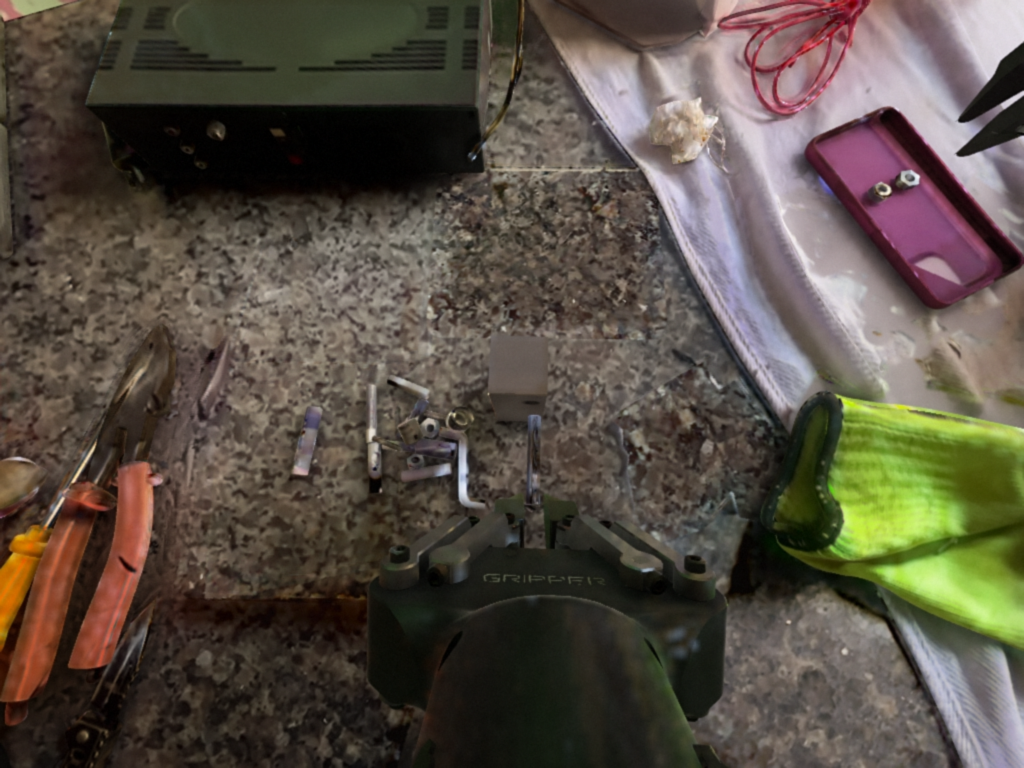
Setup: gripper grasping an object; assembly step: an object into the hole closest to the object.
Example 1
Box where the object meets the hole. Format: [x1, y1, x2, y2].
[480, 380, 580, 480]
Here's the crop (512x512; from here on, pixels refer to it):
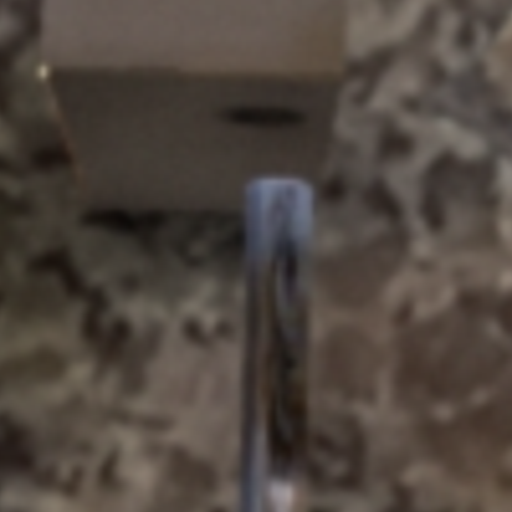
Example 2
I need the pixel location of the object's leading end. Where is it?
(279, 184)
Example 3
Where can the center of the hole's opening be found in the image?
(261, 117)
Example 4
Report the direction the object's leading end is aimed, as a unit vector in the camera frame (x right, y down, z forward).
[0.03, -0.97, 0.26]
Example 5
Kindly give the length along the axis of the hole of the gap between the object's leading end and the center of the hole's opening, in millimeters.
6.8 mm
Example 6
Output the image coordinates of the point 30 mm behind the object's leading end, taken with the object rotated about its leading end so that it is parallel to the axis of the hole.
(272, 469)
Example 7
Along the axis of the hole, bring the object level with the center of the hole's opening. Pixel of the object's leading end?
(281, 122)
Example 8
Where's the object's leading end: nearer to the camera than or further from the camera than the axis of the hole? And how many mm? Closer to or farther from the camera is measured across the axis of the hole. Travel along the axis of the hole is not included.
Unclear from this view: somewhere between 0.0 mm and 10.0 mm further. I'd look again from closer, or from another side.
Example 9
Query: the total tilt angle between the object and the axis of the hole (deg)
0 degrees
